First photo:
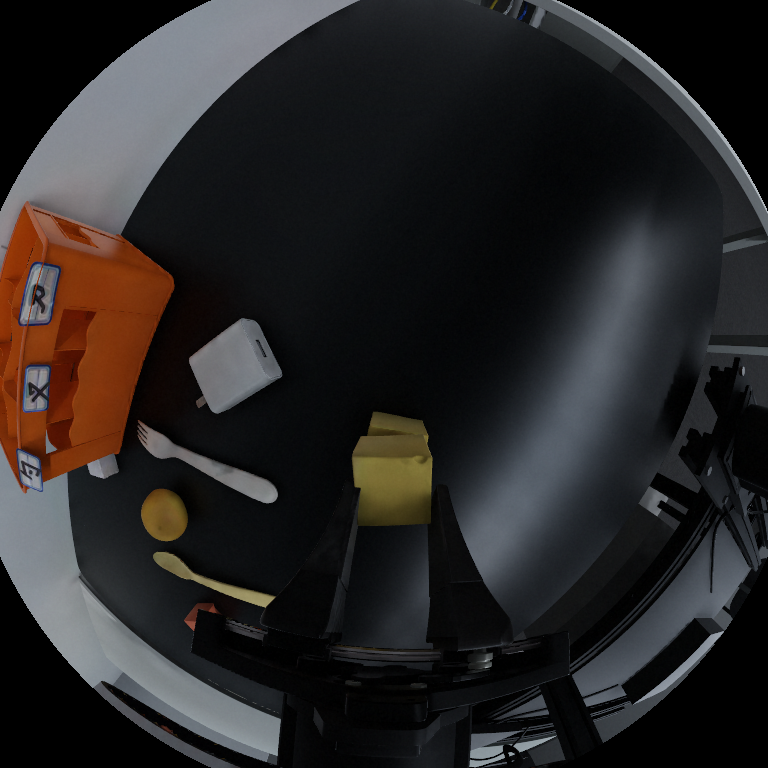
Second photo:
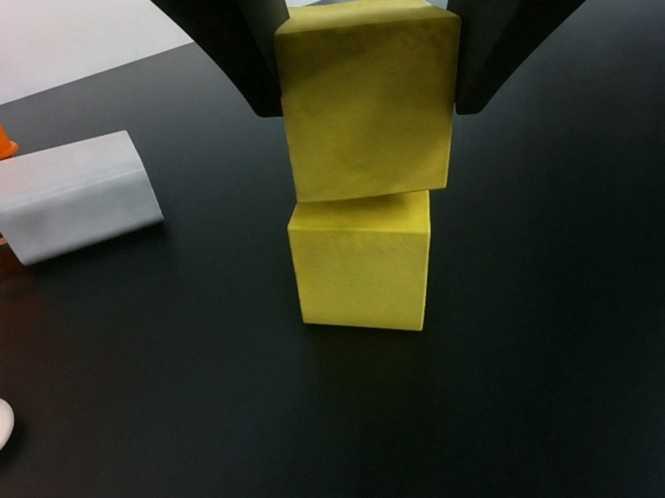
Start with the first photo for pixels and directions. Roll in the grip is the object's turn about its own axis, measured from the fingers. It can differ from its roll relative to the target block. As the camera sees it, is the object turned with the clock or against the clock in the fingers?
against
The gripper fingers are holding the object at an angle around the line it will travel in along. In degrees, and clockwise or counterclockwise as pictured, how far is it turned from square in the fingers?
7 degrees, counterclockwise
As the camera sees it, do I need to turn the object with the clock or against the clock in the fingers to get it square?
with
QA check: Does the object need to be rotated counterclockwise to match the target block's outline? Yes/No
No
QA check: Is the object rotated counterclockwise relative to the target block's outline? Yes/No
Yes
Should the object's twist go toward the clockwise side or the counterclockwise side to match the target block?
clockwise
